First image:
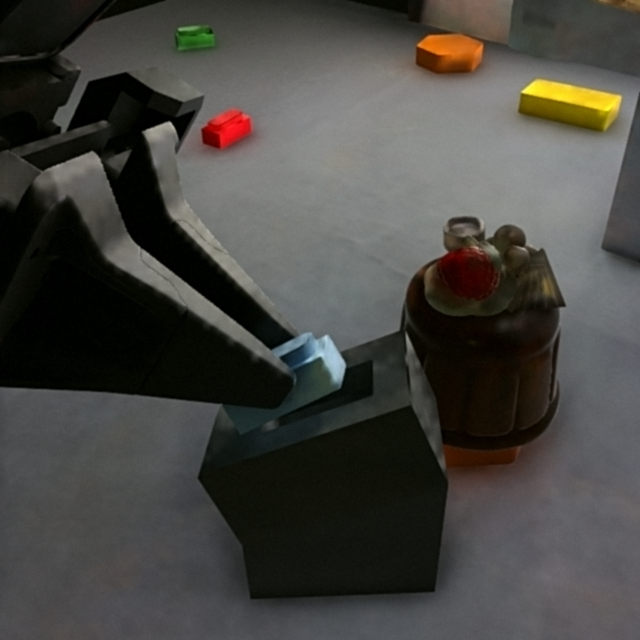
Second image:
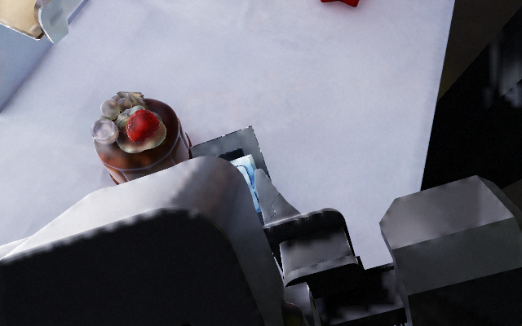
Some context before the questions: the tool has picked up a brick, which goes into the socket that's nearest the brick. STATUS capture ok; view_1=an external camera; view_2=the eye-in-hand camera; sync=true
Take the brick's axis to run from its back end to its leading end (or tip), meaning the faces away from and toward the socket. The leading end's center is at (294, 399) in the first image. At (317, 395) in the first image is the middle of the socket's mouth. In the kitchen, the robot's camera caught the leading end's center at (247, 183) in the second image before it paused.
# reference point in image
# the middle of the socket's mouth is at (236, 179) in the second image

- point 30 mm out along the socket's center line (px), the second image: (232, 182)
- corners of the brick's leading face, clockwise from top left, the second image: (225, 162), (251, 154), (269, 204), (244, 212)
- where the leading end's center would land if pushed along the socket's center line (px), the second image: (248, 183)

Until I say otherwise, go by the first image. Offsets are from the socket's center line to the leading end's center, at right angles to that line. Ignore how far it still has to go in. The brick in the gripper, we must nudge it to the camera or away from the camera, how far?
Away from the camera, 4 mm.

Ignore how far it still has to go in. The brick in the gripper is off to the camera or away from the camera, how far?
To the camera, 4 mm.
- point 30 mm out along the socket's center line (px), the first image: (271, 308)

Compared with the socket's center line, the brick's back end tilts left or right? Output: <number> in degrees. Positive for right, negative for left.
-3

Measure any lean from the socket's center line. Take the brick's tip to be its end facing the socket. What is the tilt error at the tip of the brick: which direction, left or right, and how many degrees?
Right, 3°
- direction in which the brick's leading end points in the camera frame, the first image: [0.50, 0.83, 0.24]

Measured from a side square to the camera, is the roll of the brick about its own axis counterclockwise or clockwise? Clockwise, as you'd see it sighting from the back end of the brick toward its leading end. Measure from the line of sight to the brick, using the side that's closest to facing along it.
clockwise

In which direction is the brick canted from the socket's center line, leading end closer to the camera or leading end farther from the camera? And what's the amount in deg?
11° closer
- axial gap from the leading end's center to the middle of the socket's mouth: 5 mm
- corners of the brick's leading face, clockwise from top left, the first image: (252, 408), (346, 363), (340, 388), (239, 435)
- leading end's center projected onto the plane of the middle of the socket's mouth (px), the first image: (301, 412)

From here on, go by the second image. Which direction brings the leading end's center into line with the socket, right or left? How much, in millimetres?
7 mm left
